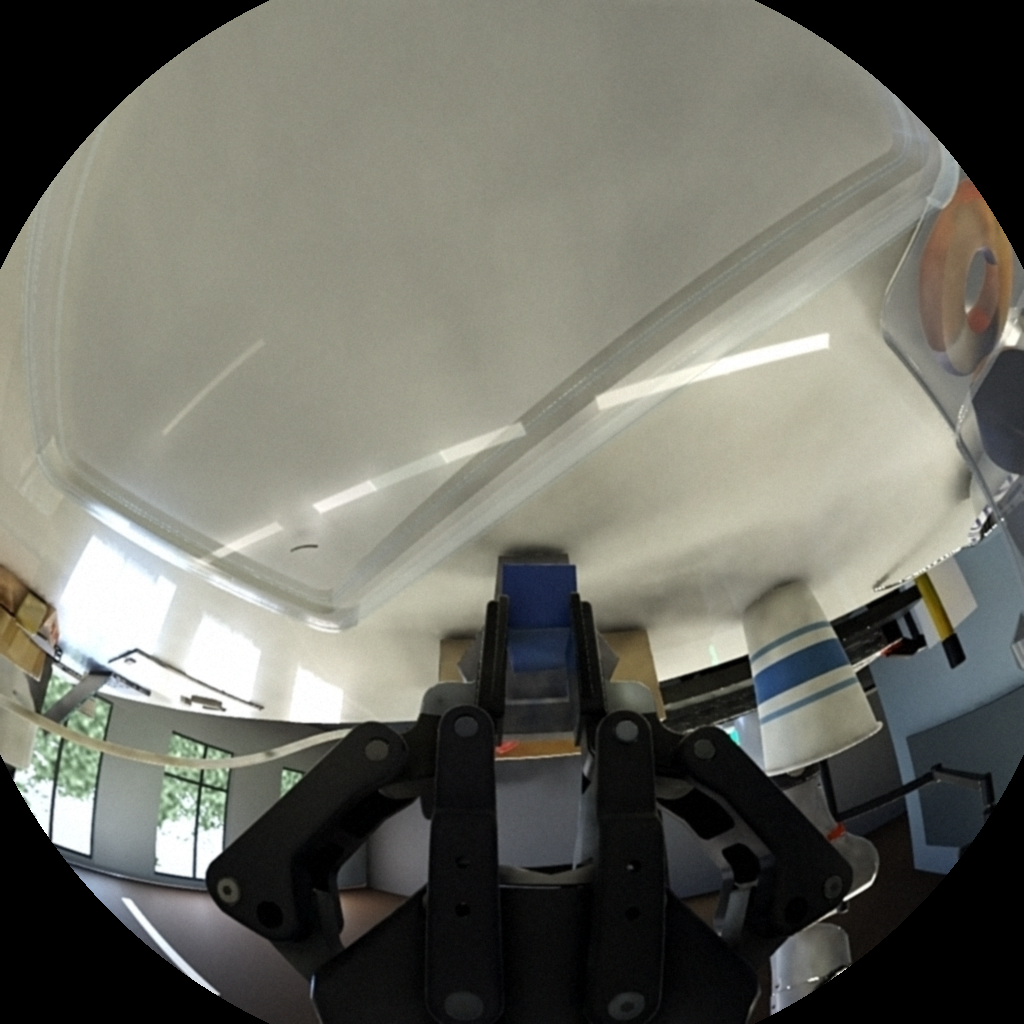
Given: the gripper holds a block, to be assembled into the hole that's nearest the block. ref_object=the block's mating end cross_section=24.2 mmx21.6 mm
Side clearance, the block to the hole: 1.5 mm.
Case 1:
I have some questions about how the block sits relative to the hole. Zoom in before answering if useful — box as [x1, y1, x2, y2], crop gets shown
[460, 560, 630, 730]
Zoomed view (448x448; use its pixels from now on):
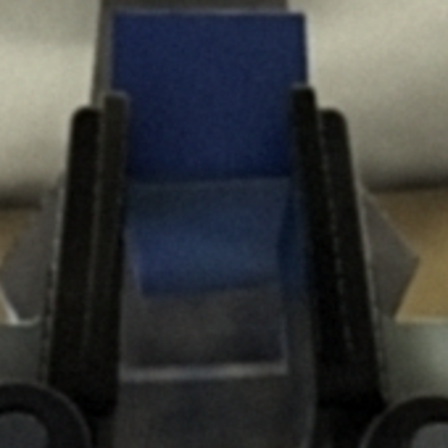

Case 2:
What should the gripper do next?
Swing the block's back end 9 degrees towards the camera, pivoting on its leading end. Move the block 5.1 mm towards the camera. Then guide it straight in.

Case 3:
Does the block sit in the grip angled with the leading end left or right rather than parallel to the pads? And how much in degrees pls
right, 3 degrees

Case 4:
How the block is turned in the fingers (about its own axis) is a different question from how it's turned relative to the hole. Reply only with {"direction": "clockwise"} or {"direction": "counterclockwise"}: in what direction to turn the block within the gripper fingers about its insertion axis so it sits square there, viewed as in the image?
{"direction": "clockwise"}

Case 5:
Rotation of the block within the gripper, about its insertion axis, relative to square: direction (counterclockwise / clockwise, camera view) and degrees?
counterclockwise, 4°

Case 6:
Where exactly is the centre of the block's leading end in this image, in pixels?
(211, 218)

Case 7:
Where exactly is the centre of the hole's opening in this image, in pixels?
(208, 272)

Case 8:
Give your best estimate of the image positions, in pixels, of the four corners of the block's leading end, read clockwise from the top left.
(133, 150), (275, 142), (295, 291), (137, 301)

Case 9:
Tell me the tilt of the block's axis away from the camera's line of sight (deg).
32 degrees

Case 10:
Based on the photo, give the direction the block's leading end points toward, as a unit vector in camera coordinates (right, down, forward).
[0.05, 0.78, 0.63]

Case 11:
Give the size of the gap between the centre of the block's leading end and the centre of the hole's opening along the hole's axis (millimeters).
7.5 mm

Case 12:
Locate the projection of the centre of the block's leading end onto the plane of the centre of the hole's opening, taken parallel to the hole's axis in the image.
(210, 238)

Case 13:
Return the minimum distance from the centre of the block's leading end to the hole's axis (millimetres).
5.1 mm
